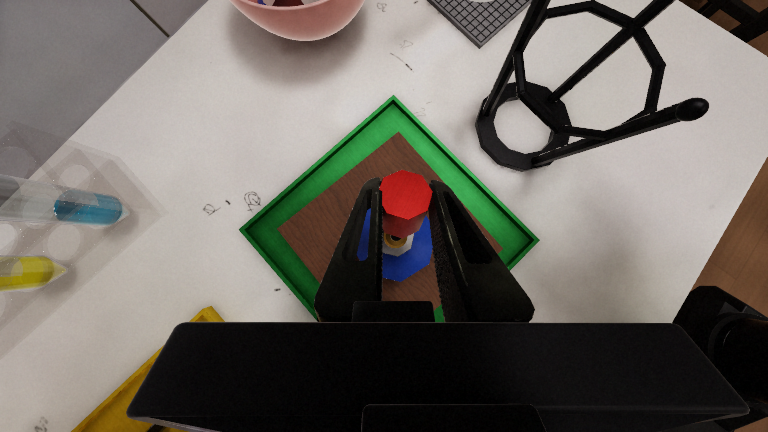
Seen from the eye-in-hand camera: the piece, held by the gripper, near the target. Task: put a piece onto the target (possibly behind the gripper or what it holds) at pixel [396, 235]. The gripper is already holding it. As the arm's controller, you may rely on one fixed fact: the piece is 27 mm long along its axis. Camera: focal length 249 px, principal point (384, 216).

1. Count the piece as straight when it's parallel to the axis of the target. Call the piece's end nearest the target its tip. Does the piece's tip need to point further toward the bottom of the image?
No
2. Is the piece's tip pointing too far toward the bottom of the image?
Yes
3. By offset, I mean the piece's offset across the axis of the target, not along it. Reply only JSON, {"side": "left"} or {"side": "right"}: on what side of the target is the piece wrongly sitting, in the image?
{"side": "right"}
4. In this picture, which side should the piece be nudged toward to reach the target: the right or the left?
It should be nudged toward the left.
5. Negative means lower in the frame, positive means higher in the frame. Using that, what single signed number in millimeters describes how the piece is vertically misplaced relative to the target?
+9.6 mm
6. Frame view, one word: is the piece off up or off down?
up
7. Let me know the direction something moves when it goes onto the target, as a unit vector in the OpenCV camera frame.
[0.00, 0.13, 0.99]
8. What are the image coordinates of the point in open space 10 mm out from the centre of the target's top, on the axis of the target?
(397, 234)
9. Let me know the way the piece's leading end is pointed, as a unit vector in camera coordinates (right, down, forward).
[-0.02, 0.39, 0.92]
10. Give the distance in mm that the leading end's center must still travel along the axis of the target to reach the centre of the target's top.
Unclear when looking along the axis: probably 5 to 22 mm. A look from the side would help.
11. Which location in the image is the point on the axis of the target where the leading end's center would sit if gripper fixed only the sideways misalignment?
(398, 233)
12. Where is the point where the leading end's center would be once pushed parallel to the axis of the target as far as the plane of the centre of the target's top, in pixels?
(398, 220)
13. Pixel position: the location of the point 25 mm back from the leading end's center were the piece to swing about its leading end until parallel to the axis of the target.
(403, 209)
